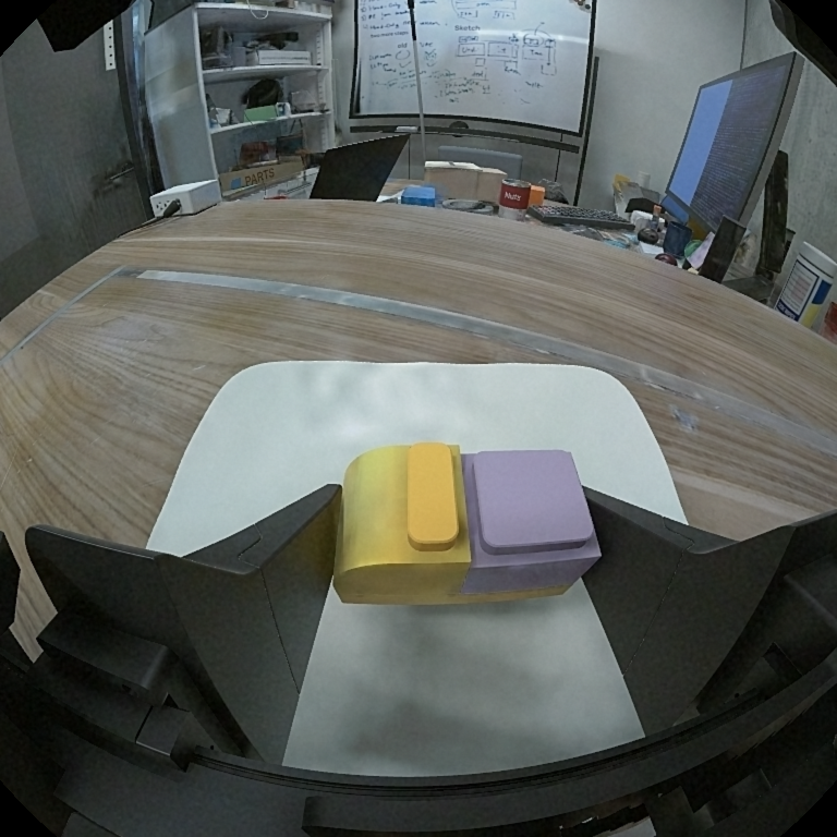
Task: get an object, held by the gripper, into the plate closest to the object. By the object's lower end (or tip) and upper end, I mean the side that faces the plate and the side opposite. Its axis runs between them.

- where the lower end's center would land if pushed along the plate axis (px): (449, 566)
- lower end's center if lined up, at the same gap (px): (426, 564)
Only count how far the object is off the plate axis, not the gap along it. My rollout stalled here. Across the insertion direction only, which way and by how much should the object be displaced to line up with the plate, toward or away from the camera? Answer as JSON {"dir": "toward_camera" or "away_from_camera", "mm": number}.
{"dir": "toward_camera", "mm": 4.5}
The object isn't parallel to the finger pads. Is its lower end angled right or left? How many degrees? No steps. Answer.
0.8 deg right
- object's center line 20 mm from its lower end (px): (459, 523)
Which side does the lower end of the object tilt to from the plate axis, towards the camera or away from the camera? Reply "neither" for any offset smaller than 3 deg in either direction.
neither
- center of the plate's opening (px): (425, 576)
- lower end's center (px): (452, 553)
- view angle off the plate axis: 19.4 deg
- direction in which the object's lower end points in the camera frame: [-0.02, 0.69, 0.72]
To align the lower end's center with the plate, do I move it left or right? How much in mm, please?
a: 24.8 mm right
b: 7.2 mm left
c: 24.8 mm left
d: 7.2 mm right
b
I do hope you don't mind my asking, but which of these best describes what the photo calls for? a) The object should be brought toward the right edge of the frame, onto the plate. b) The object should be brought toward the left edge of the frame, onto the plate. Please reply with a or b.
b
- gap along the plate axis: 11.2 mm
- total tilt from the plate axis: 0.8 deg
